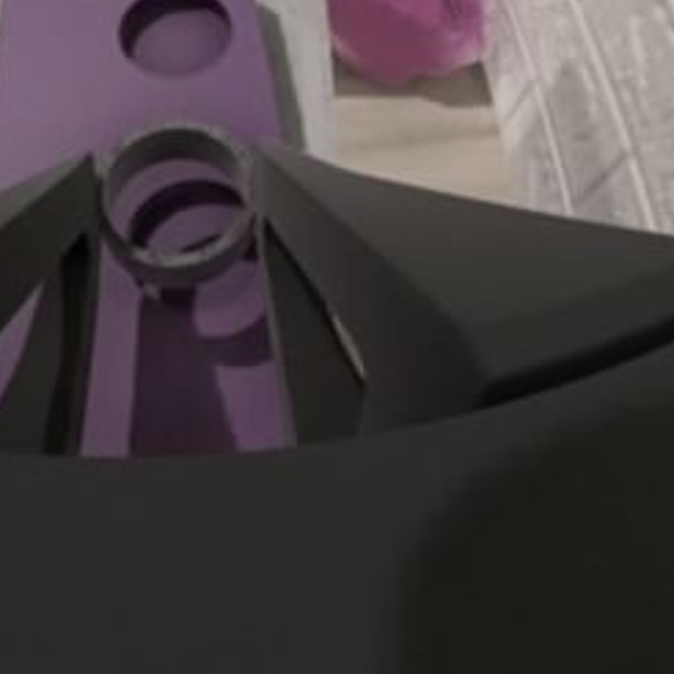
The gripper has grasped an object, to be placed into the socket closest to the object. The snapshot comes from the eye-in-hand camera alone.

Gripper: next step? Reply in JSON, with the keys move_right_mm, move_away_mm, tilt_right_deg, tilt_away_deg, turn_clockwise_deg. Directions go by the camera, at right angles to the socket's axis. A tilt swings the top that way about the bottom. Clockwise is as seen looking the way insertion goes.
{"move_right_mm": 2.4, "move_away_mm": -0.3, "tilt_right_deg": -1, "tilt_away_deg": -4, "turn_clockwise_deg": 0}
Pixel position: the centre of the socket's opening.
[194, 242]
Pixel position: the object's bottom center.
[178, 216]
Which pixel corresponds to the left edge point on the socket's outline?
[124, 252]
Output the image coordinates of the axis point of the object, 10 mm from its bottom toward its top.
[174, 191]
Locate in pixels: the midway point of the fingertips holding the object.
[174, 180]
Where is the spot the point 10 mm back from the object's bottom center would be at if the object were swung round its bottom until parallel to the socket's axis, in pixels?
[174, 194]
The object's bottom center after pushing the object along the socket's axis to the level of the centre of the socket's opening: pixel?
[182, 242]
